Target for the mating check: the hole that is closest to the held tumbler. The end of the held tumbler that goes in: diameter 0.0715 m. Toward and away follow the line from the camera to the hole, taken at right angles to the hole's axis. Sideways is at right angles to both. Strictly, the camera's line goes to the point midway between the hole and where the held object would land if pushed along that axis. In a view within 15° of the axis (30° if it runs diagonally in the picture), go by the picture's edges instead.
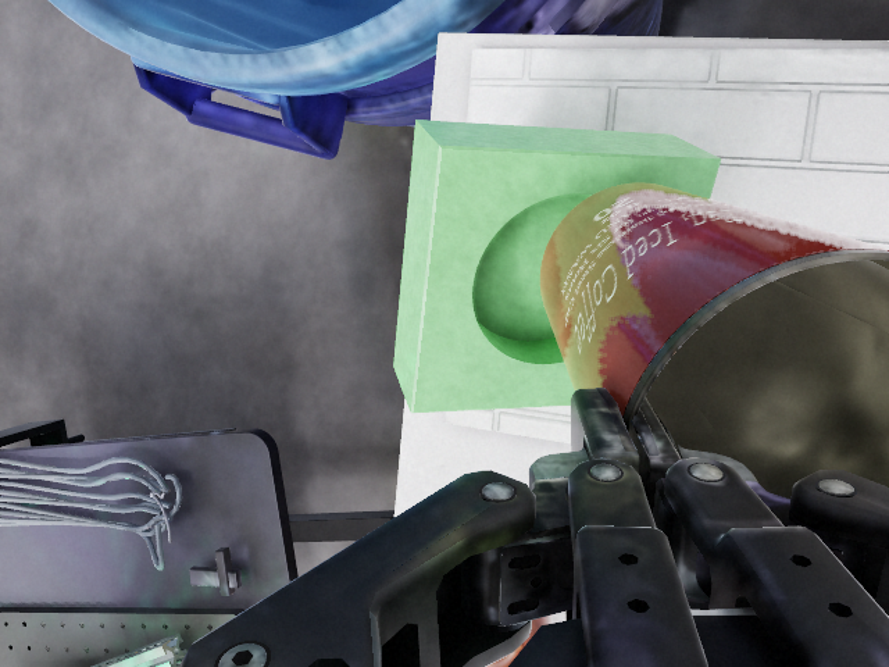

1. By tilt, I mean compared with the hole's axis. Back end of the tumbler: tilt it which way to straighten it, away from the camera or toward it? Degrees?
Away from the camera, 14.0°
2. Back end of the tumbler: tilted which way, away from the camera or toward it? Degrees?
Toward the camera, 14.0°
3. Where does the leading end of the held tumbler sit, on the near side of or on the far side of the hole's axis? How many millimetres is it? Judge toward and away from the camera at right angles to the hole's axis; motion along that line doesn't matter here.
far side, 2.1 mm
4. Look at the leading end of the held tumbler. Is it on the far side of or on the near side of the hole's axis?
far side
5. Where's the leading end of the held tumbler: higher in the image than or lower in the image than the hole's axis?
higher
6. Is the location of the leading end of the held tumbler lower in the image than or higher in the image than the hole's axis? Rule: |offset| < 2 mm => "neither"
higher
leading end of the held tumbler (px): (629, 273)
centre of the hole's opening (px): (561, 283)
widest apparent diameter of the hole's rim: 189 px
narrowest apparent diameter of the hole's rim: 155 px
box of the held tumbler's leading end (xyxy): [539, 182, 718, 357]
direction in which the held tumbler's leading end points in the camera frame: [-0.06, -0.34, 0.94]
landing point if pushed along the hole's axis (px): (602, 249)
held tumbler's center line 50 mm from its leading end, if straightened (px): (698, 335)
